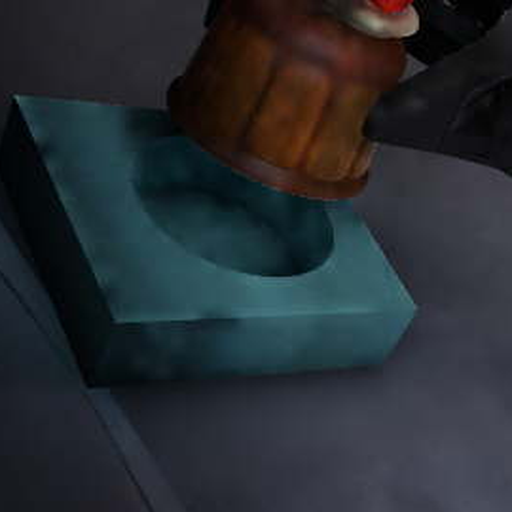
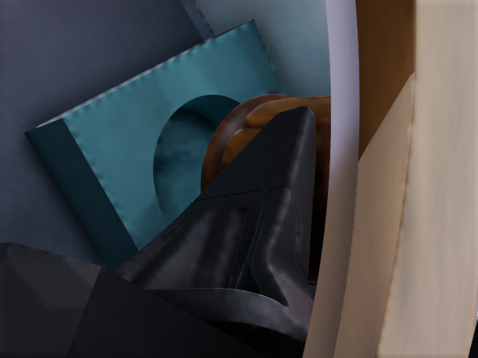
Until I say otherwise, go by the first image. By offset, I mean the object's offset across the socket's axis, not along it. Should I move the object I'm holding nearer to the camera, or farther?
I should move it nearer.
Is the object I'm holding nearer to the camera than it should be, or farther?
It's farther than it should be.
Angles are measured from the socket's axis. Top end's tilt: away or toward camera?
away
